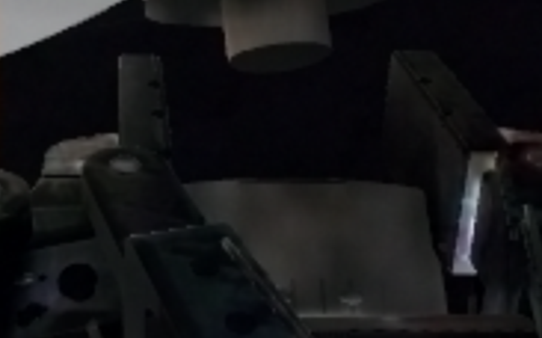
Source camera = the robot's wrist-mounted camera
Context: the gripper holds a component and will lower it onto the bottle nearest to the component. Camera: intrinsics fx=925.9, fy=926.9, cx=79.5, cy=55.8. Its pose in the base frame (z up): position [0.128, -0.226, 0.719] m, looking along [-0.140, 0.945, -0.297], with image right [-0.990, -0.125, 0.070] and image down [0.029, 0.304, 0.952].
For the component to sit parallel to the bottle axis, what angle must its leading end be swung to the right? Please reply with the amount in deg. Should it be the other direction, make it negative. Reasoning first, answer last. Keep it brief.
Leading end at (284, 203)
10 mm back along its center line: (288, 263)
If it were straight, that would be at (292, 264)
The difference has a component of 3.6 px to the left
At about 6.2 px/mm, that's 3.6 / 6.2 = 0.6 mm
Its rear end leans asin(0.6 / 10) = 3° that way, so its leading end points to the right
Answer: -3
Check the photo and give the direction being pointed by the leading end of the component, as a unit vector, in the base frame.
[-0.11, 0.12, -0.99]
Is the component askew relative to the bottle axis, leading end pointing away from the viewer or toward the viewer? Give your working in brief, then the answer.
If it were straight, the component would be seen about 83° from end-on
It's seen about 74° from end-on
Its rear end leans 83 - 74 = 9° toward the viewer, so its leading end points away from the viewer
Answer: Away
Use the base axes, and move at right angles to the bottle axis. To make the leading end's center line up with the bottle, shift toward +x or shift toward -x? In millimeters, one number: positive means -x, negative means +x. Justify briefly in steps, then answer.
Move to the right ≈ 2.6 mm, along [-0.94, -0.35, 0.00]
Move away from the viewer ≈ -0.1 mm, along [-0.35, 0.94, 0.00]
x: 2.6 × -0.94 + -0.1 × -0.35 = -2.4 mm
Answer: 2.4
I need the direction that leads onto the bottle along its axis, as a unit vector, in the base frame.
[0.00, 0.00, -1.00]
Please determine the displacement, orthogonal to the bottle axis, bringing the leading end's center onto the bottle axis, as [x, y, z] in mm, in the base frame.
[-2.5, -1.0, 0.0]
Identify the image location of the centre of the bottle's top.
(280, 58)
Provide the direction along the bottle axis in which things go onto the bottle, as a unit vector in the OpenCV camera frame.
[-0.07, -0.95, 0.30]
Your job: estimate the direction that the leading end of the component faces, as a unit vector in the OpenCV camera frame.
[0.02, -0.91, 0.42]
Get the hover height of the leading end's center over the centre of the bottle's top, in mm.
25.3
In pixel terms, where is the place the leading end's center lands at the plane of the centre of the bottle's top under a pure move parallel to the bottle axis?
(264, 60)
